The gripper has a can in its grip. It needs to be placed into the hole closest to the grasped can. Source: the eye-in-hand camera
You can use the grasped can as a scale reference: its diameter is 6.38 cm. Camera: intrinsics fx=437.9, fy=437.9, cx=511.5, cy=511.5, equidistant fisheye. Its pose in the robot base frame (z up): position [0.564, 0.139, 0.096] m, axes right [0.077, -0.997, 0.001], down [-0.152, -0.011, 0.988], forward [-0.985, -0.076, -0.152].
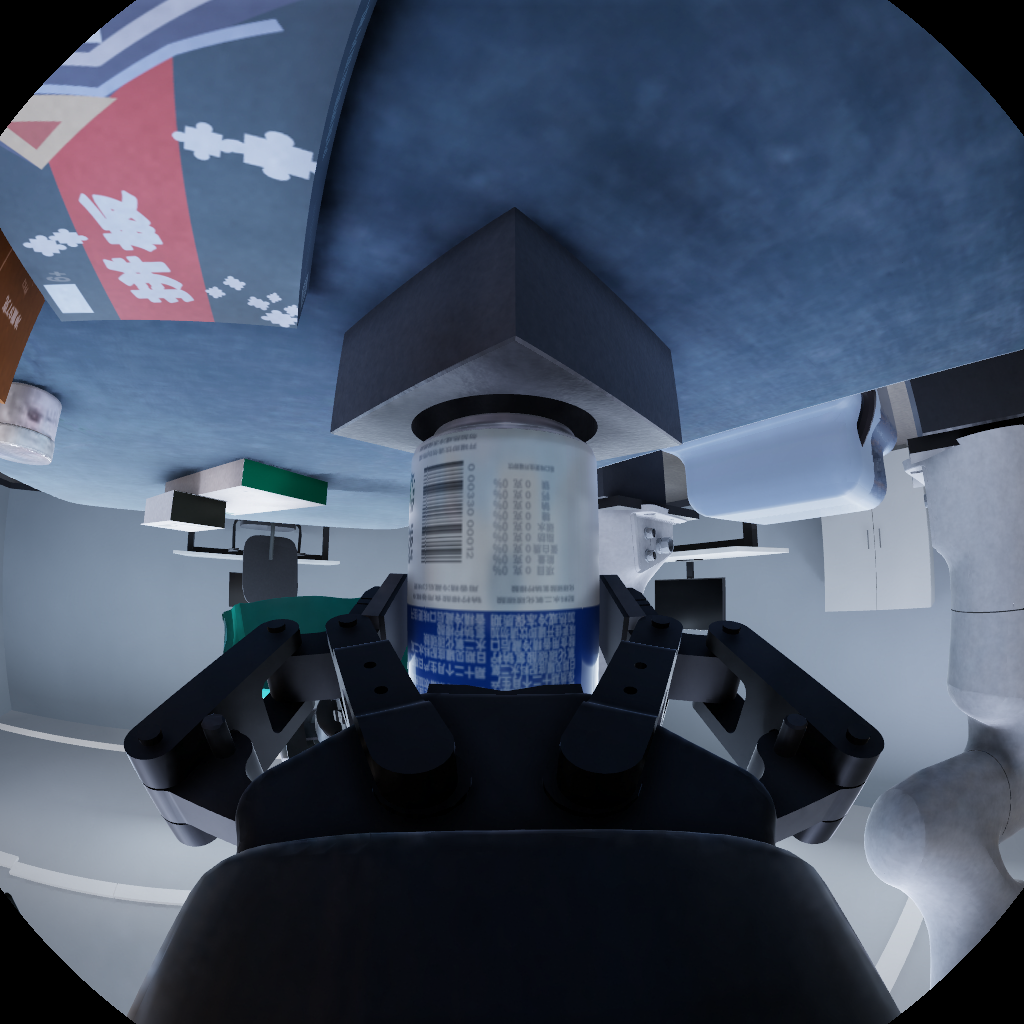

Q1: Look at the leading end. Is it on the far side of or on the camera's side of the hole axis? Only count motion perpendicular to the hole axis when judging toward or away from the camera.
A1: camera's side
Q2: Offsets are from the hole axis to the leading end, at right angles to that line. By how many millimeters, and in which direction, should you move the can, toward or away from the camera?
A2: 3 mm away from the camera
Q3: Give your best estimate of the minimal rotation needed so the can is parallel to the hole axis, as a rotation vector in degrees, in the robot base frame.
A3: [0, 0, 0]
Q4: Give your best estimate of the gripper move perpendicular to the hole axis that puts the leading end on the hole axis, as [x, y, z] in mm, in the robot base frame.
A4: [-2.7, -0.2, 0.0]
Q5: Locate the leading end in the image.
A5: x=504, y=436
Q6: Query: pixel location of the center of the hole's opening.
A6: x=504, y=431
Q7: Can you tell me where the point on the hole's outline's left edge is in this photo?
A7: x=413, y=432
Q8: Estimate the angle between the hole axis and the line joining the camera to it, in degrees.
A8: 70.7°
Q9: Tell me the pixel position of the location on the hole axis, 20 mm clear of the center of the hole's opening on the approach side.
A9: x=504, y=485
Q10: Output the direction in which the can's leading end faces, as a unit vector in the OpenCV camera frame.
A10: [0.00, -0.99, 0.15]
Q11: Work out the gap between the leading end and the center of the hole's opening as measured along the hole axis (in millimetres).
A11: 3 mm
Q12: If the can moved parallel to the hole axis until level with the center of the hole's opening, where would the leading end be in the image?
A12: x=504, y=429
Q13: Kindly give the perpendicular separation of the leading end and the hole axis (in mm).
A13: 3 mm
